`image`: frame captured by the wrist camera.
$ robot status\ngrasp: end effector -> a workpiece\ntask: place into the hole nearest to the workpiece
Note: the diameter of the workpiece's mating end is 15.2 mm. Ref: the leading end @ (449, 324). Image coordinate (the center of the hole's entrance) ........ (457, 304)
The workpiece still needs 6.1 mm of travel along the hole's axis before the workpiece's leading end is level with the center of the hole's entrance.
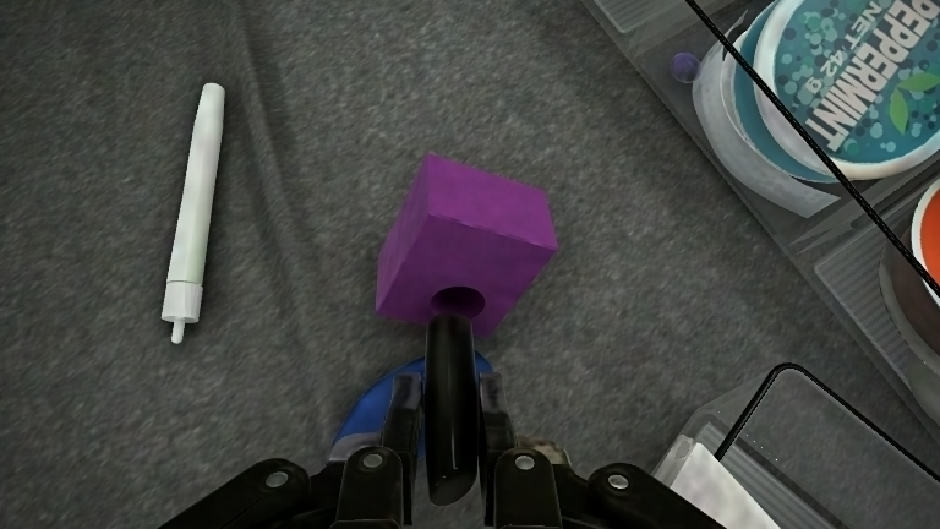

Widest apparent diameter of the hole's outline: 56 px
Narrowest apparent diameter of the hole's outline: 35 px
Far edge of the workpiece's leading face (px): (450, 335)
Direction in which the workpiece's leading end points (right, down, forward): [-0.03, -0.80, 0.60]
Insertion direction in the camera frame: [-0.07, -0.73, 0.67]
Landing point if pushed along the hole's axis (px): (448, 309)
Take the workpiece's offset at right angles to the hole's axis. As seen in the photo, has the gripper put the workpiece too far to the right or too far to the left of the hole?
It has put it too far to the left.
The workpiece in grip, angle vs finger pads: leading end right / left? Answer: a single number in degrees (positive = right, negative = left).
-2
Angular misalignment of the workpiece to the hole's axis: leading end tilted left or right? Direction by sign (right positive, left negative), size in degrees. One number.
2
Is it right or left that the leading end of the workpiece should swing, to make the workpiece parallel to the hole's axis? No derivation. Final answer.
Left
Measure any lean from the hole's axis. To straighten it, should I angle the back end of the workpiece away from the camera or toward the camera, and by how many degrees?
Toward the camera, 5 degrees
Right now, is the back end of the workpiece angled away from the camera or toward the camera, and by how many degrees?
Away from the camera, 5 degrees
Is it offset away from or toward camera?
Away
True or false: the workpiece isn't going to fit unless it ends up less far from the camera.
True
